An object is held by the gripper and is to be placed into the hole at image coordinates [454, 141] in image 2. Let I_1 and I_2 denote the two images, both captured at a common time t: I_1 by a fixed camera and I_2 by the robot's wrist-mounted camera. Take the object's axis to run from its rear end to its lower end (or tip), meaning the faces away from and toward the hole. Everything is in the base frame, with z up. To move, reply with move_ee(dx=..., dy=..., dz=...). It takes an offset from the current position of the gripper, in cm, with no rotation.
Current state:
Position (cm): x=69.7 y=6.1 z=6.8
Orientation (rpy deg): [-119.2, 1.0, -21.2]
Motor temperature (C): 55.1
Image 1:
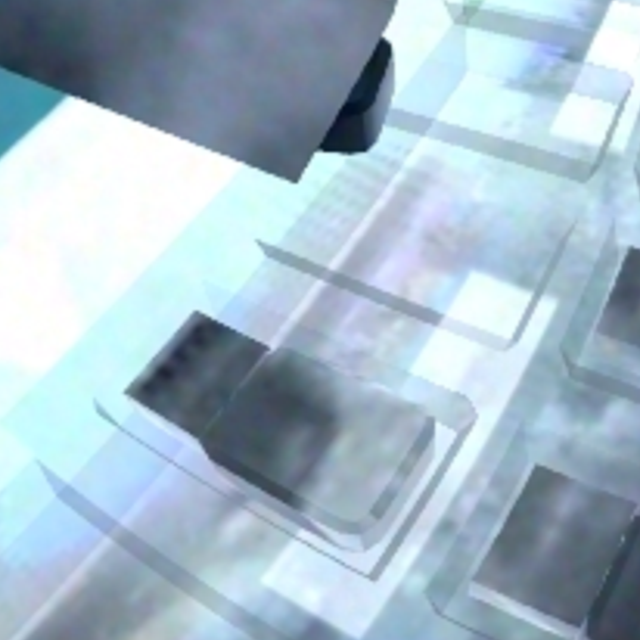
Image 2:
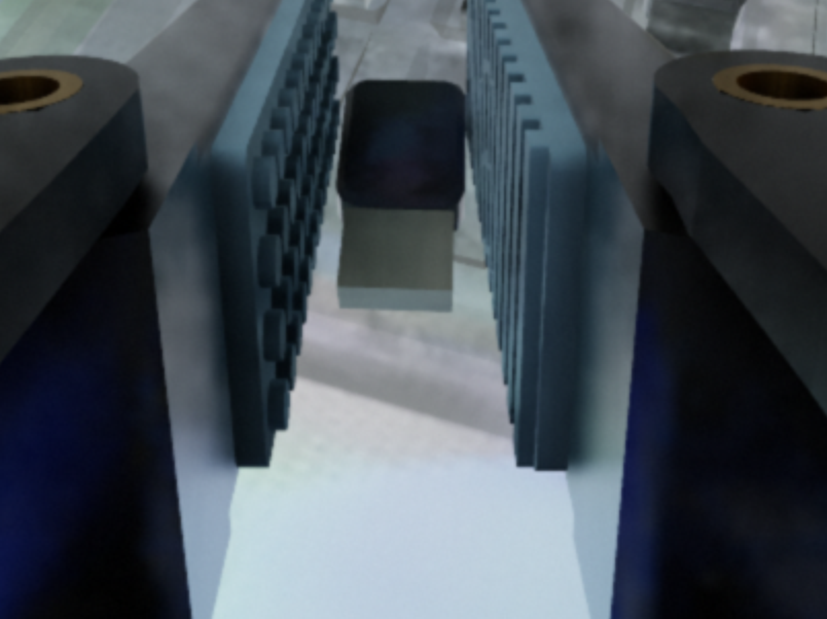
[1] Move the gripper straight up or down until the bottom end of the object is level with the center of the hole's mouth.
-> move_ee(dx=0.0, dy=0.0, dz=-1.0)

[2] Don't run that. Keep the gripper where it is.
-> move_ee(dx=0.0, dy=0.0, dz=0.0)
